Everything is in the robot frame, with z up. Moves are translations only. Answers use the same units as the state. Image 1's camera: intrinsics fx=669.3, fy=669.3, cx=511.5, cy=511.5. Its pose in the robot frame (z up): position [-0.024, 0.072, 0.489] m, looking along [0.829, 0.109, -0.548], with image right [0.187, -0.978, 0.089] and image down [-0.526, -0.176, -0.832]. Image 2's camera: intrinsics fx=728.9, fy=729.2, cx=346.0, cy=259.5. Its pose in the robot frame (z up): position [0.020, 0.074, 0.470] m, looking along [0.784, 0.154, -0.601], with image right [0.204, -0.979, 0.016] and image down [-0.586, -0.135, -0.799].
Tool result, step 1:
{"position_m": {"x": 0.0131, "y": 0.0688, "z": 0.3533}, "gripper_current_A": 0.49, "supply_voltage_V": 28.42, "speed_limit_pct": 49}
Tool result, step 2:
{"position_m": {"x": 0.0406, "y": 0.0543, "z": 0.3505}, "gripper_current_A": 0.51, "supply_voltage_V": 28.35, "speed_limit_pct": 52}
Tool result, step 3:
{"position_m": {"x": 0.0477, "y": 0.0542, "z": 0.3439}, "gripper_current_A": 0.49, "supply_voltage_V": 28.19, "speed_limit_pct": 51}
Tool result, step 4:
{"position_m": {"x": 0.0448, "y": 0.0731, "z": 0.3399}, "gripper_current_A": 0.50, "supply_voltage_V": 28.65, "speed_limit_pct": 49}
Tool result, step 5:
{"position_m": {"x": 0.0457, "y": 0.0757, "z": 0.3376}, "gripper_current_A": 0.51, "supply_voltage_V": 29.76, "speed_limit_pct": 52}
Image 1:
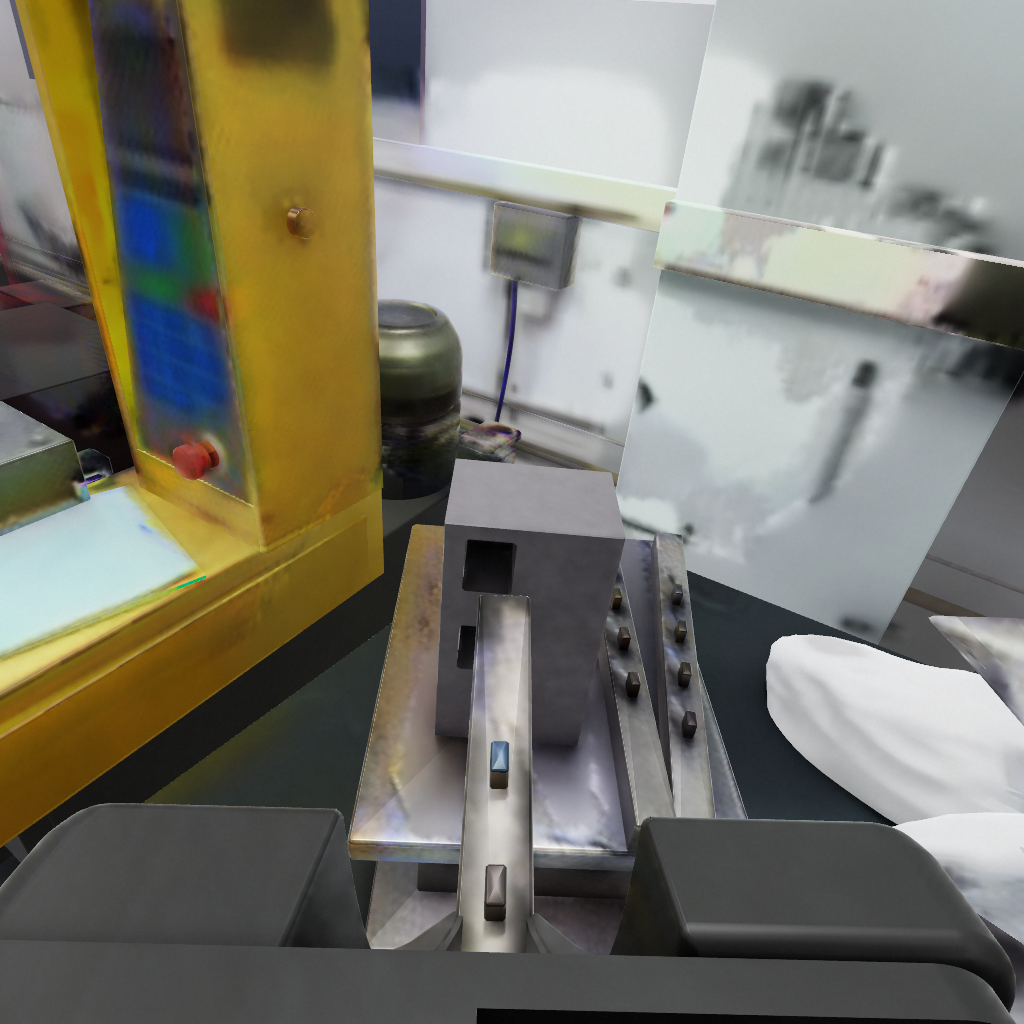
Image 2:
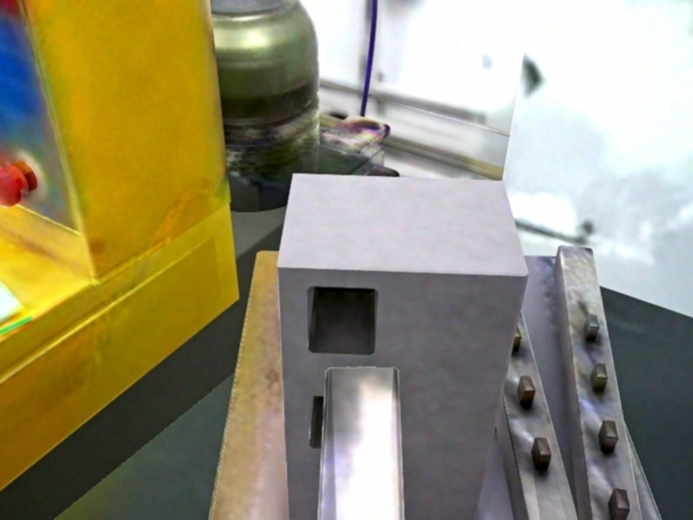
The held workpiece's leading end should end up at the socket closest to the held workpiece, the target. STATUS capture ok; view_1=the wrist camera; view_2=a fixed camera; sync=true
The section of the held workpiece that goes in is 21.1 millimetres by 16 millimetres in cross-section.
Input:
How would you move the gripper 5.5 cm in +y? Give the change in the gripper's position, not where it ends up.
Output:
{"x": 0.0000, "y": 0.0550, "z": 0.0000}
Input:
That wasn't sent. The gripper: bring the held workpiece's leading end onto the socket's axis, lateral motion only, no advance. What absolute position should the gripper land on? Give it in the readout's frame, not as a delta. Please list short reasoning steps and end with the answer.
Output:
Now at {"x": 0.0457, "y": 0.0757, "z": 0.3376}
Move by {"x": -0.0010, "y": 0.0057, "z": -0.0004}
x: 0.0457 - 0.0010 = 0.0447
y: 0.0757 + 0.0057 = 0.0814
z: 0.3376 - 0.0004 = 0.3372
So: {"x": 0.0447, "y": 0.0814, "z": 0.3372}
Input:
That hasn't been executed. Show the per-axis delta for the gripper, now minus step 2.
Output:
{"x": 0.0051, "y": 0.0214, "z": -0.0129}
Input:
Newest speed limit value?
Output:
52%
